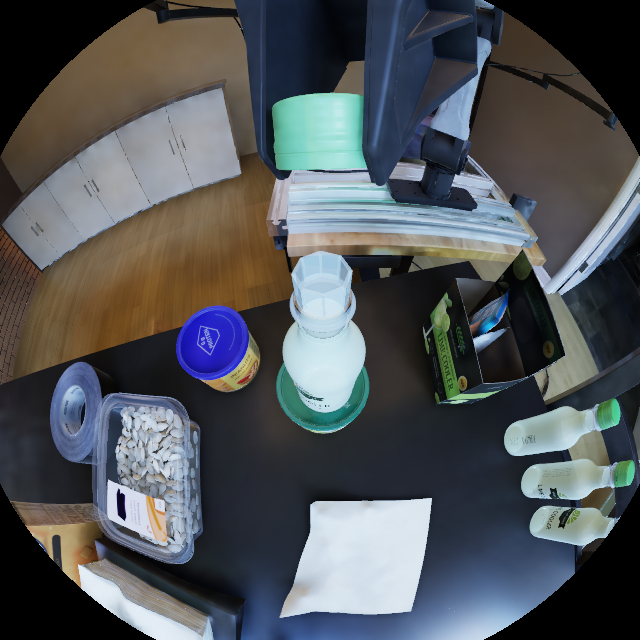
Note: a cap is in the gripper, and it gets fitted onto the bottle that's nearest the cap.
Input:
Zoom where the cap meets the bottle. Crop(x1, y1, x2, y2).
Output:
crop(140, 50, 450, 360)
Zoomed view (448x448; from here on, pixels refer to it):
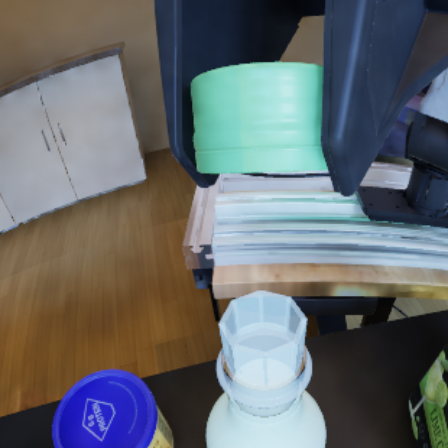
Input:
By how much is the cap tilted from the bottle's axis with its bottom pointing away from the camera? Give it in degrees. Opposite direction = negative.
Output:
-19
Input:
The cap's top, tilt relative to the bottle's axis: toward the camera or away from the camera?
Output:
away
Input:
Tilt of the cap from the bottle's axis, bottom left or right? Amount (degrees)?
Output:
right, 2°
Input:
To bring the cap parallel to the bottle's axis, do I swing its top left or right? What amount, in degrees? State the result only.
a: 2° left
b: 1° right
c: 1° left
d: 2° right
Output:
d
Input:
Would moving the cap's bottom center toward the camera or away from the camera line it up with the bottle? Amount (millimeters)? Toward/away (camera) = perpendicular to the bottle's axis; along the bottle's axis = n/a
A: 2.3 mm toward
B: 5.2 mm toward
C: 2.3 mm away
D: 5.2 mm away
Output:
B
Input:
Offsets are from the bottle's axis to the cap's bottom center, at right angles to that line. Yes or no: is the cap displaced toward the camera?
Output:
No
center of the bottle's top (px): (263, 321)
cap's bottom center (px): (272, 164)
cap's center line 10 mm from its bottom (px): (269, 109)
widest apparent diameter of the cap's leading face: 150 px
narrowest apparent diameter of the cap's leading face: 14 px
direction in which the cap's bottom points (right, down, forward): [0.05, 0.75, 0.66]
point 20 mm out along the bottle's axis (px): (261, 254)
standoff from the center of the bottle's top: 36.6 mm
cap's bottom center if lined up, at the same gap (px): (258, 177)
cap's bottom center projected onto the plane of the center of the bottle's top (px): (272, 304)
